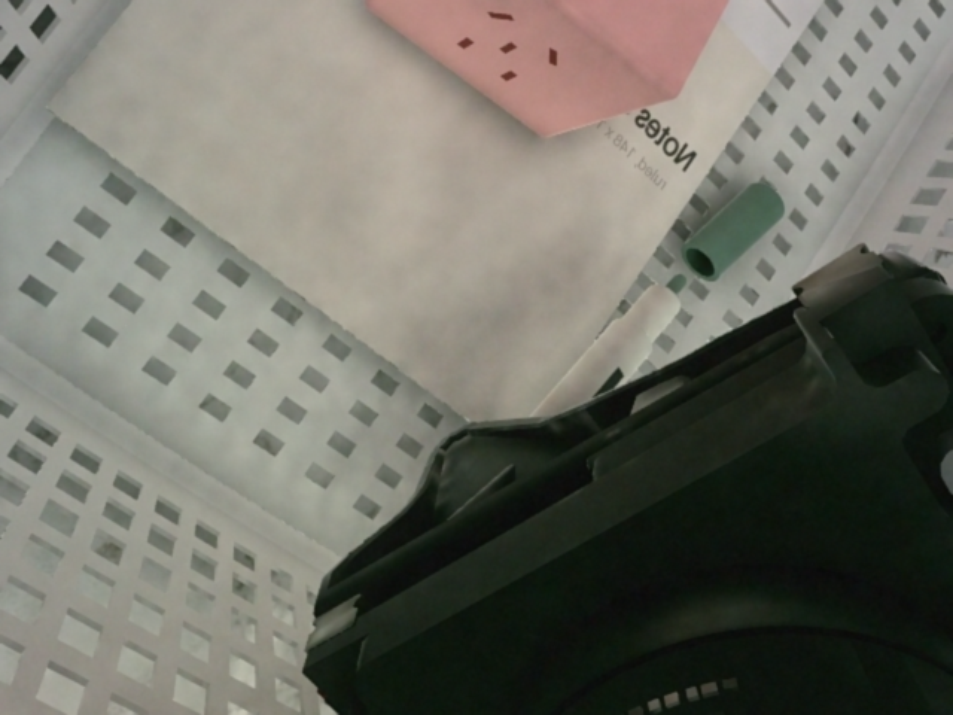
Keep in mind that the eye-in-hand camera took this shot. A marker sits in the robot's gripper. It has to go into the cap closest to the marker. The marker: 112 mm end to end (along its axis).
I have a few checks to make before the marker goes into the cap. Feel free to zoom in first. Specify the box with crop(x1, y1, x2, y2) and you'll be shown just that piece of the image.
crop(570, 120, 840, 390)
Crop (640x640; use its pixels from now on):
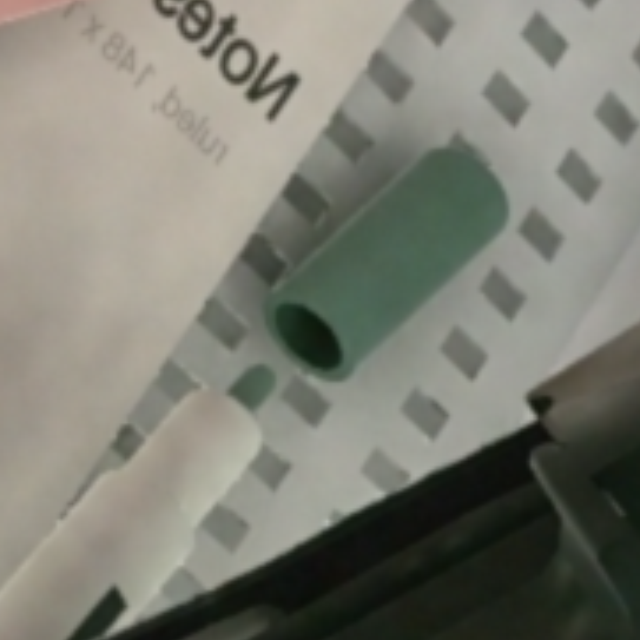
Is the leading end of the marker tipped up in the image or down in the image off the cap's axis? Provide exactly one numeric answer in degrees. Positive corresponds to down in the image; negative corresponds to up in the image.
-5.4
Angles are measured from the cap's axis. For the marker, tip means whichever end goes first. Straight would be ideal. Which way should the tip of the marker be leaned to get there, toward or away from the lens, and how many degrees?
Toward the lens, 5.9°
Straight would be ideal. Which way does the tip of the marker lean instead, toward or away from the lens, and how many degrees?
Away from the lens, 5.9°
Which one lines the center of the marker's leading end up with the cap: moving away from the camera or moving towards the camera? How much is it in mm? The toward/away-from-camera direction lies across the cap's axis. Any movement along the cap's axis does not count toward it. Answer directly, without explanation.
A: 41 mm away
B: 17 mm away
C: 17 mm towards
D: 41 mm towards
B
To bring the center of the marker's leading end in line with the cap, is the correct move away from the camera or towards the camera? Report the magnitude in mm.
away, 17 mm
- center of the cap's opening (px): (308, 336)
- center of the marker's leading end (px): (266, 371)
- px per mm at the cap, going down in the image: 8.4
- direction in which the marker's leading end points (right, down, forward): [0.64, -0.68, 0.37]
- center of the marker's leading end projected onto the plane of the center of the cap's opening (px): (364, 279)
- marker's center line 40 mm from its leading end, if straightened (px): (14, 607)
